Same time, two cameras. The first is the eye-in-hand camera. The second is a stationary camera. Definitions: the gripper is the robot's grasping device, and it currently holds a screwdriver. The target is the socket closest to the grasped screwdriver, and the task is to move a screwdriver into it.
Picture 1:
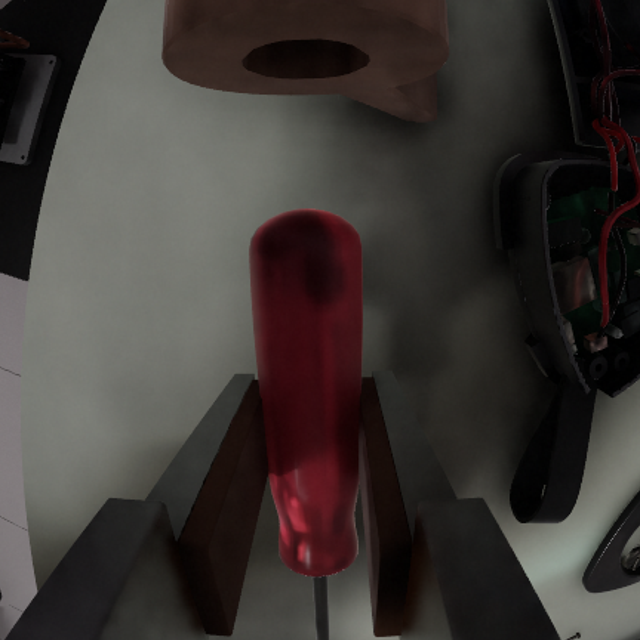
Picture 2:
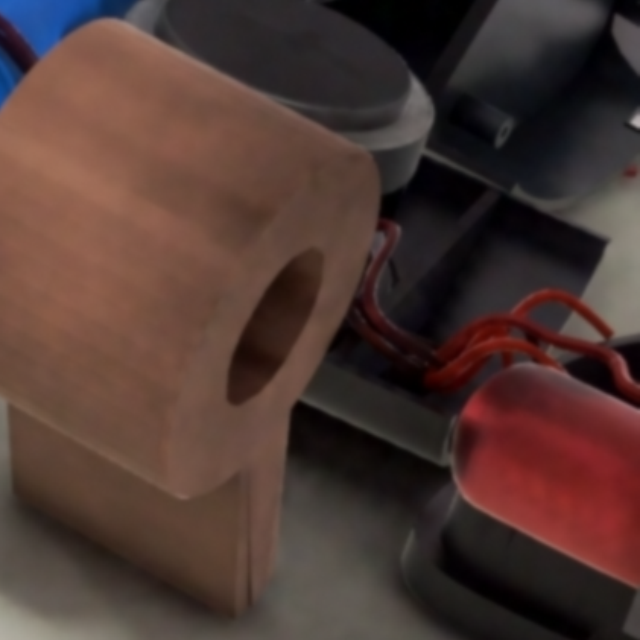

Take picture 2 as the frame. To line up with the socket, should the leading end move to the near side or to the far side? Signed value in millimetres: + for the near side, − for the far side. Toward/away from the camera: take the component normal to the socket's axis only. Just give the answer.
-1.3
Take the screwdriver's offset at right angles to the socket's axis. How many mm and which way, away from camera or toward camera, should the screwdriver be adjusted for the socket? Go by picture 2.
1.3 mm away from the camera.
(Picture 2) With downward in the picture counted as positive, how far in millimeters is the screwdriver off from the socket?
-1.9 mm
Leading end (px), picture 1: (304, 208)
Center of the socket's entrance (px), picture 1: (305, 61)
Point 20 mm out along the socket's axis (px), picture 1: (306, 176)
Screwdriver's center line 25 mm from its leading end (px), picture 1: (308, 360)
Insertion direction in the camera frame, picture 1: [-0.01, -0.93, -0.36]
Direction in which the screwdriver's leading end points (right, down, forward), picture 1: [-0.02, -0.94, -0.35]
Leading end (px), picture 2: (466, 412)
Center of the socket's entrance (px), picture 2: (275, 326)
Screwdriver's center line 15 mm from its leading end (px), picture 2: (581, 472)
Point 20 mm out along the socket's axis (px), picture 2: (422, 406)
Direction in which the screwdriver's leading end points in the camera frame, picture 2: [-0.81, -0.47, 0.34]
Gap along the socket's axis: 25.3 mm
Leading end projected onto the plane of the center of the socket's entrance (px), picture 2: (280, 310)
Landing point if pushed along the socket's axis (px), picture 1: (302, 57)
